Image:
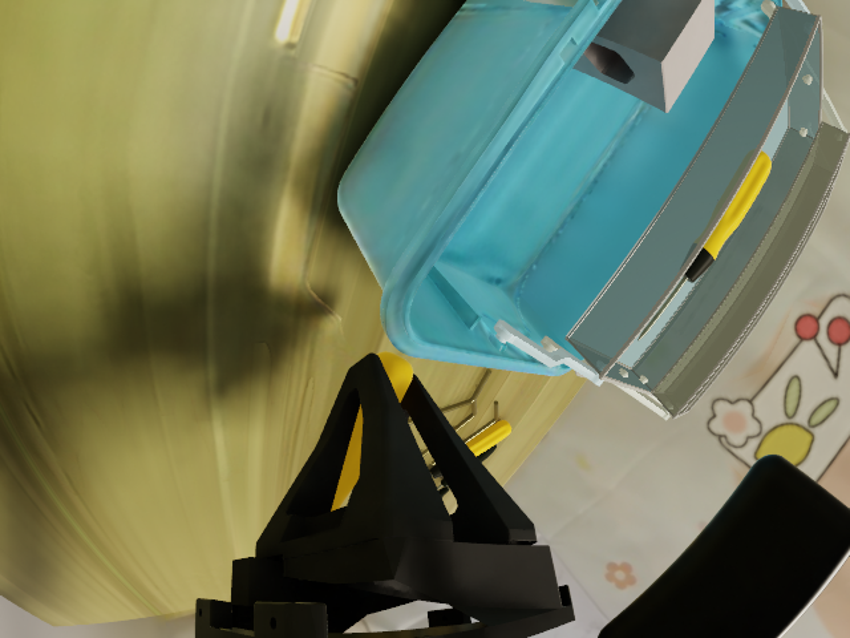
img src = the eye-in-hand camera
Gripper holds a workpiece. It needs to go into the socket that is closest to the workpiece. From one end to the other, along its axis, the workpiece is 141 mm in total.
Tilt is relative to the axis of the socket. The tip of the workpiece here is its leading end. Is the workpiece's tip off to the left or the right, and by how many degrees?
The left, 8°

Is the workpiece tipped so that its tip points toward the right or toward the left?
Its tip points toward the left.

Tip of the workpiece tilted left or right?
Left

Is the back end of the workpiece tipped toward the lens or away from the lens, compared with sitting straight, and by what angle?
Toward the lens, 26°

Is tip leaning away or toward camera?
away

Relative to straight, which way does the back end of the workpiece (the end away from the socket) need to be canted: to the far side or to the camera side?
Far side

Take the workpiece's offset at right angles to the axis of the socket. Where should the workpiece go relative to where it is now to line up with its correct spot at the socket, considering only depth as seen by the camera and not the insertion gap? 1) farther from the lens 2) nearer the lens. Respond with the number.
1
